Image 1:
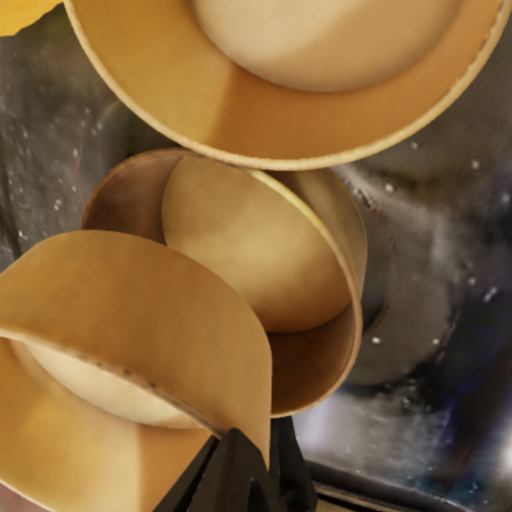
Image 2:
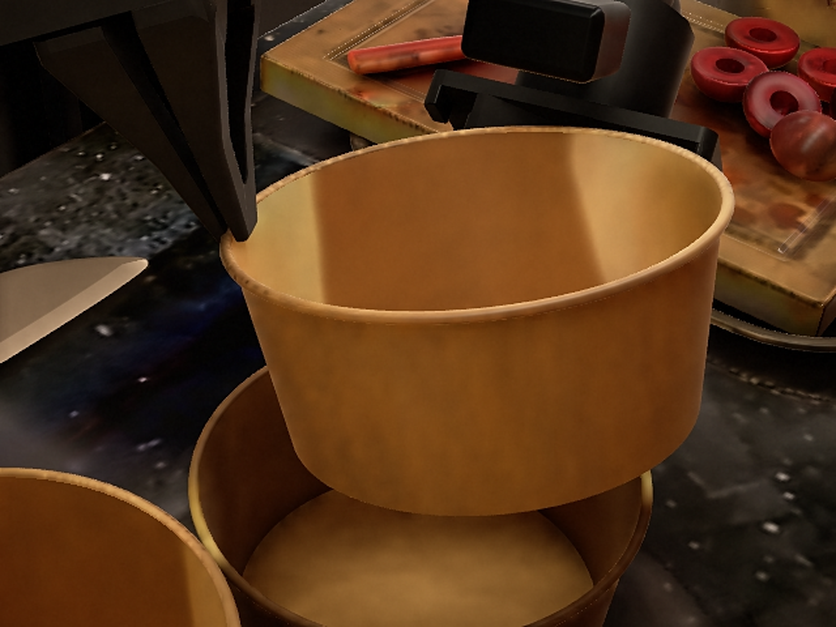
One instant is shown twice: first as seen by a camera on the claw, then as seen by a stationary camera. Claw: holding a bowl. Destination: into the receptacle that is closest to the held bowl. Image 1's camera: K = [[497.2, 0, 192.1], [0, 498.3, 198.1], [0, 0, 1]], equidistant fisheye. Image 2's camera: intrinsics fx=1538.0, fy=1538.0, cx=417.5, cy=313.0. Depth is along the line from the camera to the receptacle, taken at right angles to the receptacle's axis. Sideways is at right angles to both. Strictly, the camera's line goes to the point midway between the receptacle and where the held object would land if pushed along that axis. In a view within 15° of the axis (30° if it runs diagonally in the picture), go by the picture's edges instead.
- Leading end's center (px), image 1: (132, 344)
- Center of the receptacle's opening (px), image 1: (202, 303)
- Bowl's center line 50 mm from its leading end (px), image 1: (87, 439)
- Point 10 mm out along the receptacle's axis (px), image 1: (191, 316)
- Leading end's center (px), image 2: (493, 406)
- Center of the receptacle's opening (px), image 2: (421, 467)
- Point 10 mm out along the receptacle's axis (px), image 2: (421, 443)
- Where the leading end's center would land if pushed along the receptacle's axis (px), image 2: (489, 476)
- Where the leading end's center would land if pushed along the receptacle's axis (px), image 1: (167, 308)
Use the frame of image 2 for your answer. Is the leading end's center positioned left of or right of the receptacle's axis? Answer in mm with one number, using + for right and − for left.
+20.9
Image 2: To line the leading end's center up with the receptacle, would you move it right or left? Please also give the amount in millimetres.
Left, 20.9 mm
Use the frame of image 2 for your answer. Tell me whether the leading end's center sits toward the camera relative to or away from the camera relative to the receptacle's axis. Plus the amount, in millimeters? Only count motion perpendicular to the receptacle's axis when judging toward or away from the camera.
Toward, 2.4 mm
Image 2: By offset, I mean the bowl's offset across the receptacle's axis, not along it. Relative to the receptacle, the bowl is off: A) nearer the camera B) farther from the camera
A
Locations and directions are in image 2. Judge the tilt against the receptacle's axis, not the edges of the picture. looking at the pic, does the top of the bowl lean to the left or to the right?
left
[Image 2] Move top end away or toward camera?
toward
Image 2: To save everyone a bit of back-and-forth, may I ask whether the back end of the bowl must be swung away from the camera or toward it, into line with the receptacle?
Toward
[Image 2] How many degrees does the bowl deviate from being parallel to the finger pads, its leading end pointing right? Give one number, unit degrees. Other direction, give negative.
-10
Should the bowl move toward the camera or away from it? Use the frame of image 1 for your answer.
toward
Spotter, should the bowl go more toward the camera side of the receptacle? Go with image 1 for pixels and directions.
Yes
